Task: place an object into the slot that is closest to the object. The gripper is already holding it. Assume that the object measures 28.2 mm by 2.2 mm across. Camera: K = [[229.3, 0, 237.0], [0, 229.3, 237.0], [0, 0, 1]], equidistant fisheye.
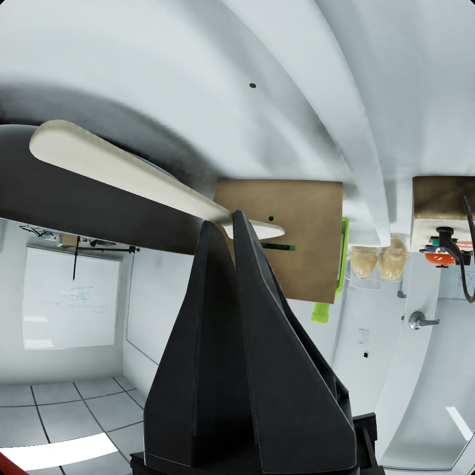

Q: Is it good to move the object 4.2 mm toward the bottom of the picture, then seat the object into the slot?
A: No. Roll the object 13° clockwise, as seen from its back end. Then make that move, and push it straight in.
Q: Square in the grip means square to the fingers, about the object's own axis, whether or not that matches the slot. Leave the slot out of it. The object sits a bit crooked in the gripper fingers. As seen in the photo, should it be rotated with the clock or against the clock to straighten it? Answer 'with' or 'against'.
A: against
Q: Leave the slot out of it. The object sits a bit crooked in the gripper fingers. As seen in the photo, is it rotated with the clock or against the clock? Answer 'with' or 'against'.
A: with
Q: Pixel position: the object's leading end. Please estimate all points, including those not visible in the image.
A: (264, 237)
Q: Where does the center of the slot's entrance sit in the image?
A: (268, 245)
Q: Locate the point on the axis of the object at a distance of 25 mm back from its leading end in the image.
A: (252, 231)
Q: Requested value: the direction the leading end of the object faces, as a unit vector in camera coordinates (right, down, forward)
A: [0.34, 0.11, 0.93]
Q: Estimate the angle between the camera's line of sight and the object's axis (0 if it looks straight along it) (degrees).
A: 15
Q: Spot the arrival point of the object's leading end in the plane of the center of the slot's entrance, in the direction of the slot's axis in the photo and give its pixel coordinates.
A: (268, 239)
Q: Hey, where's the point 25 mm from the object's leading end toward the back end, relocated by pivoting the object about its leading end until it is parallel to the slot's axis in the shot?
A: (252, 230)
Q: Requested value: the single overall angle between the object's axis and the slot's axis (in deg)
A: 2
